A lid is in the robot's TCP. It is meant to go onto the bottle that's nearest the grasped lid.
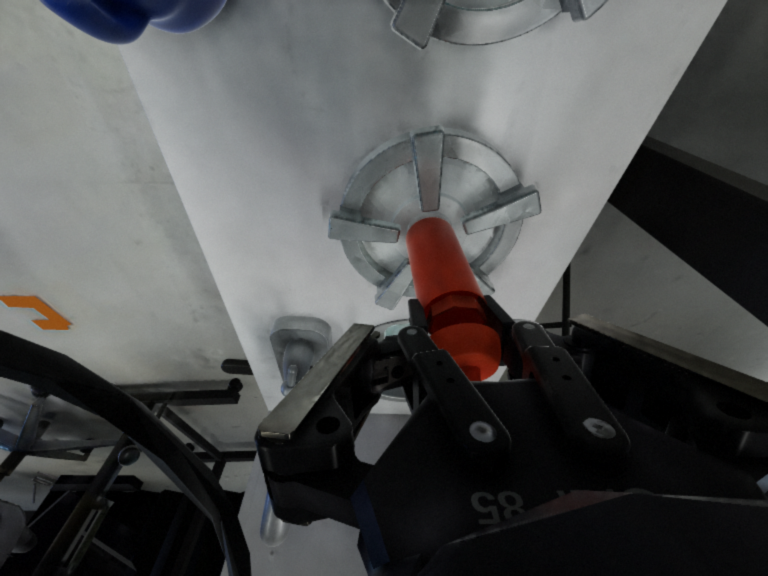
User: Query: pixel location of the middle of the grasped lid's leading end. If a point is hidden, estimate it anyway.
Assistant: [460, 345]
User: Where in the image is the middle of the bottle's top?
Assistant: [457, 326]
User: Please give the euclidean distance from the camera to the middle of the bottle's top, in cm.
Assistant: 15.4 cm
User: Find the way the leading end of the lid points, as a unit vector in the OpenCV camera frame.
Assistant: [-0.01, -0.72, 0.69]
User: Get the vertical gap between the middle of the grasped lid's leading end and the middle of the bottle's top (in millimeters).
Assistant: 11.6 mm
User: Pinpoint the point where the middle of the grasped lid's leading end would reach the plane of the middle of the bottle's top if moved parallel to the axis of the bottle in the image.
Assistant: [455, 326]
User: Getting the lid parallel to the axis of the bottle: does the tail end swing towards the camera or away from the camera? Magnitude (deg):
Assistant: Towards, 4°
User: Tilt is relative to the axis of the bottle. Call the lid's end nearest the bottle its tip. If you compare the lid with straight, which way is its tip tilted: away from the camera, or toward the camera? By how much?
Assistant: Toward the camera, 4 degrees
